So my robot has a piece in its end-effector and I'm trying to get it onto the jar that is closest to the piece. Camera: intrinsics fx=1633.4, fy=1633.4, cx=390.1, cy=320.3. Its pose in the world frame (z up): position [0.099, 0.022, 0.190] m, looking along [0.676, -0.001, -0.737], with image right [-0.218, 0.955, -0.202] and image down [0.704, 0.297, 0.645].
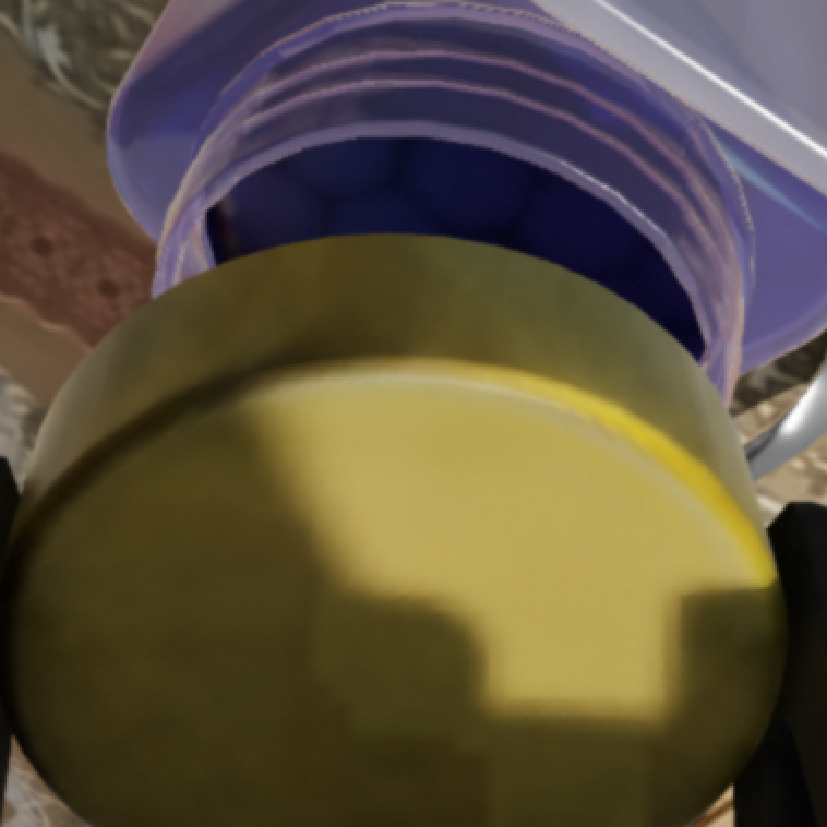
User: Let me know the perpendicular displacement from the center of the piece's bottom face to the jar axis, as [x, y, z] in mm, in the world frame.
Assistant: [0.4, -0.4, 0.0]

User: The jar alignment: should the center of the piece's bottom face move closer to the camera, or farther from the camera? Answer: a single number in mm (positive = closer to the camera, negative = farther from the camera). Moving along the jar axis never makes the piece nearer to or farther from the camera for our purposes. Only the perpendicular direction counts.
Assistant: 0

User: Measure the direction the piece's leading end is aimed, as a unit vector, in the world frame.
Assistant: [0.16, -0.17, -0.97]

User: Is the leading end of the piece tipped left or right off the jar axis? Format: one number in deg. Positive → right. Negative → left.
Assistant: -10.1

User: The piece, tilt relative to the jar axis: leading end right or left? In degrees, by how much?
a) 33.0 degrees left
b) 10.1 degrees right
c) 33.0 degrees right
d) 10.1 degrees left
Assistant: d

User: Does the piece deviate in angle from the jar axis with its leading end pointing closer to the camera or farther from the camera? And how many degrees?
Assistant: 8.7 degrees farther

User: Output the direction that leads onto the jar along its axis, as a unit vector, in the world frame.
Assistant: [0.00, 0.00, -1.00]

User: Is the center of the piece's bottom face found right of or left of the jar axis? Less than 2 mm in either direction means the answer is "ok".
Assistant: ok

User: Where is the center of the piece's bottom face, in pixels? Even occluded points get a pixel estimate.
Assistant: (388, 538)

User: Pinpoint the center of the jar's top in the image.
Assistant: (431, 365)

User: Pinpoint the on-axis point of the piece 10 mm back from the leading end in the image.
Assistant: (388, 630)

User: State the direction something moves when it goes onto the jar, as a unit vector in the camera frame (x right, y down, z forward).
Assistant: [0.20, -0.64, 0.74]

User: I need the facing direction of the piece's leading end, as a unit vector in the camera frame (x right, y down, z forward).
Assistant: [0.00, -0.57, 0.82]

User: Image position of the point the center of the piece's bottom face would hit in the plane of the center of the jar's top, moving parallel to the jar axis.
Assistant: (436, 364)

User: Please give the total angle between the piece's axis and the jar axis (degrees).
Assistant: 13.3
